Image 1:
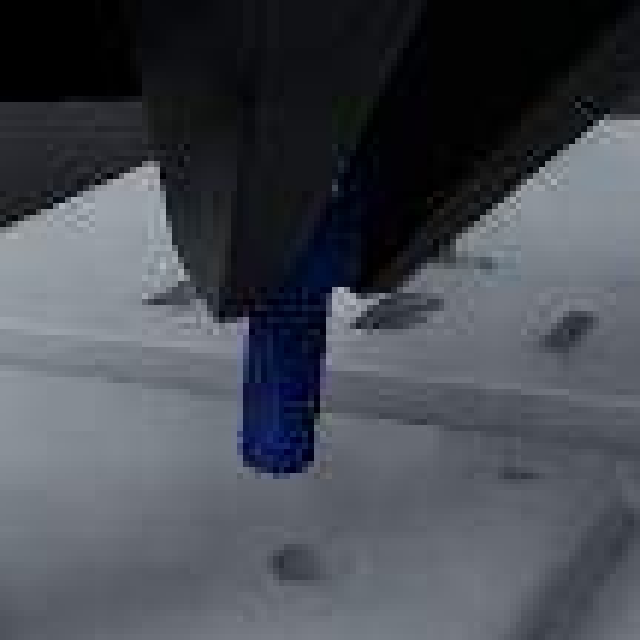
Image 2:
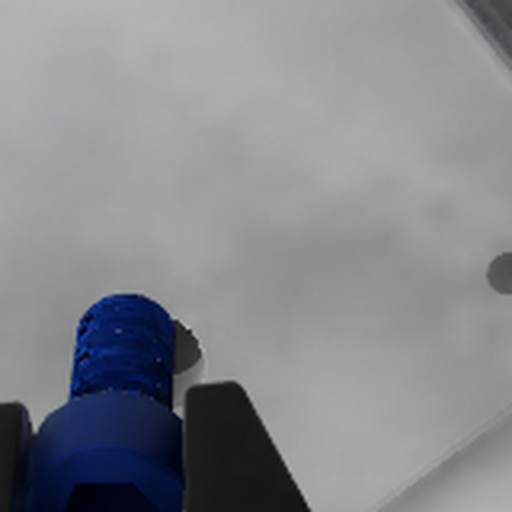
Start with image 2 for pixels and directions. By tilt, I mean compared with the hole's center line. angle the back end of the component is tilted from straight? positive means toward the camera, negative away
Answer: -7.9°

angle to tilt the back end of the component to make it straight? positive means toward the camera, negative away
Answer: +7.9°

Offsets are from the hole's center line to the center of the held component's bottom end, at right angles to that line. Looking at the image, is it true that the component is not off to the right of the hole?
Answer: Yes

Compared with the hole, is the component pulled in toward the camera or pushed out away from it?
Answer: Pulled in

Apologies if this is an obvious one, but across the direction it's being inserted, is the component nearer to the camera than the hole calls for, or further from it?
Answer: nearer

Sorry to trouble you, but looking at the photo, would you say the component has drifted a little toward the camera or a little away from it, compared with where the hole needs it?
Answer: toward

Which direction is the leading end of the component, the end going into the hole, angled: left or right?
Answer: left

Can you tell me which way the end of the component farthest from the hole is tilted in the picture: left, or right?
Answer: Right
